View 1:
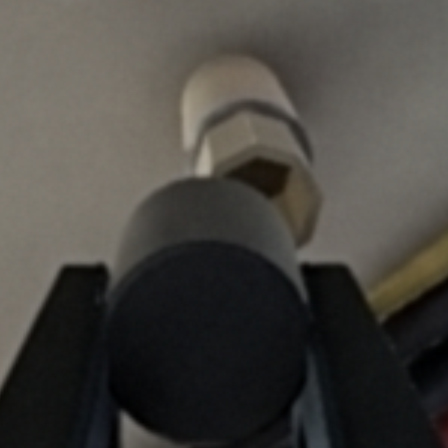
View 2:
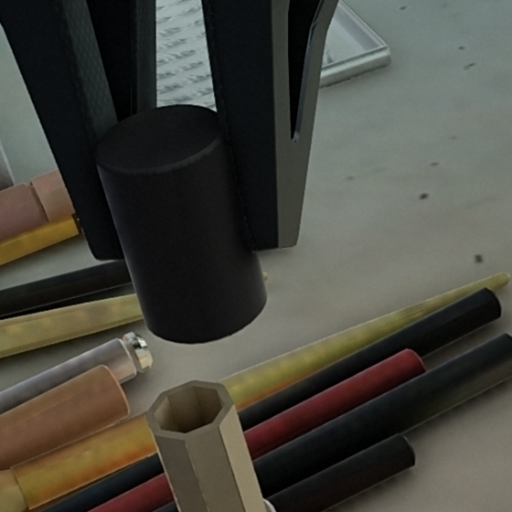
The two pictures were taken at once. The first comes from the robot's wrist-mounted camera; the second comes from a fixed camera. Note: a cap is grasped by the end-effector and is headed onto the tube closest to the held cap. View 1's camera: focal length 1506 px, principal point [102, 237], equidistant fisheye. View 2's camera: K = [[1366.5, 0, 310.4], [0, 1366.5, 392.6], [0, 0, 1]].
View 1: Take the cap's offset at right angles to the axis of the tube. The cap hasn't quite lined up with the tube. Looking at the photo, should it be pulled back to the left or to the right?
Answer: It should be pulled back to the right.
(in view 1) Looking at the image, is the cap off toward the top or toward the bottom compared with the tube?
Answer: It's off toward the bottom of the image.
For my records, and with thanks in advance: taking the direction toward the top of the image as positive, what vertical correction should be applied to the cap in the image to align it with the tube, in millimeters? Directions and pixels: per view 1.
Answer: +2.4 mm
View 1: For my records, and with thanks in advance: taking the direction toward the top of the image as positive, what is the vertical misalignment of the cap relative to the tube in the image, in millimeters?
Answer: -2.4 mm
